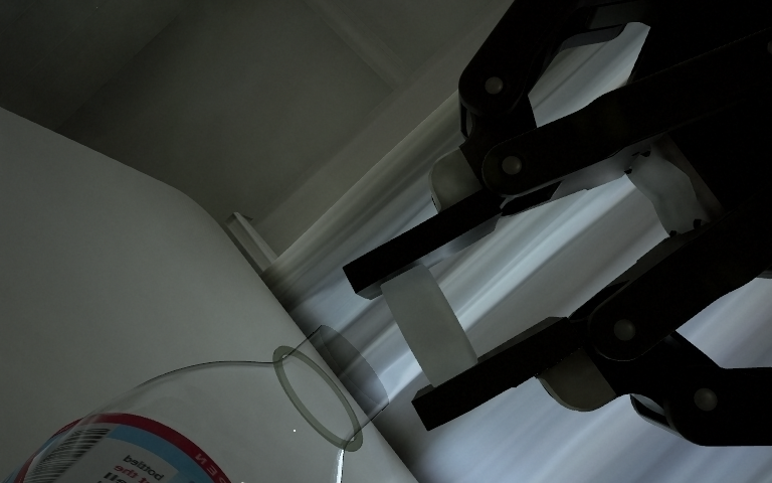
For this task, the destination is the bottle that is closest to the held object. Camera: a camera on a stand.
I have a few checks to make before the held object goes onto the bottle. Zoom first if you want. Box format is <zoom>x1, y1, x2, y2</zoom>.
<zoom>320, 250, 530, 460</zoom>
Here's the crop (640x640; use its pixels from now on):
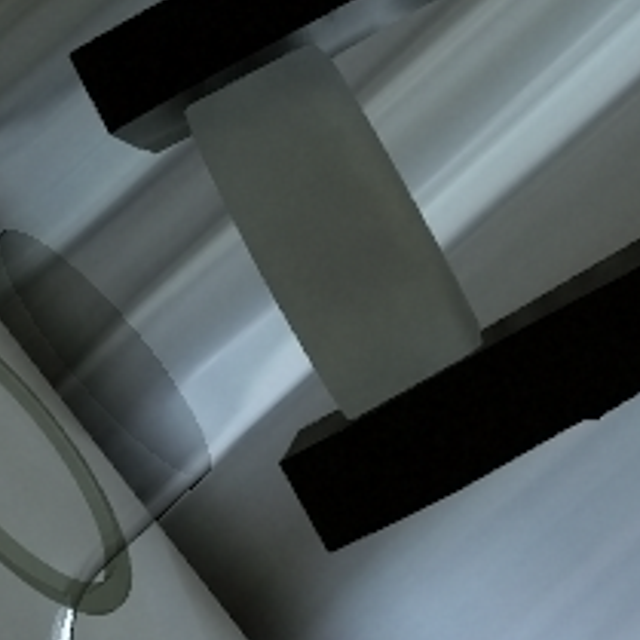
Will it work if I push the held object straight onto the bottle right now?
No. Swing the held object's tail end 13.0° toward the top of the picture and 2.8° nearer to the camera, pivoting on its leading end. Move the held object 3 mm toward the top of the picture and 11 mm nearer to the camera. Then push it straight on.
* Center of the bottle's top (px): (106, 348)
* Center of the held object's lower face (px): (269, 261)
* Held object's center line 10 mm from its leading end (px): (381, 199)
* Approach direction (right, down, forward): [-0.74, 0.67, 0.03]
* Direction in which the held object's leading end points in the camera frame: [-0.88, 0.48, 0.02]
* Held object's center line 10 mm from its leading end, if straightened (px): (364, 175)
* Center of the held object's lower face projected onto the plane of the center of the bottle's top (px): (158, 360)
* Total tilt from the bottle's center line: 13.3°
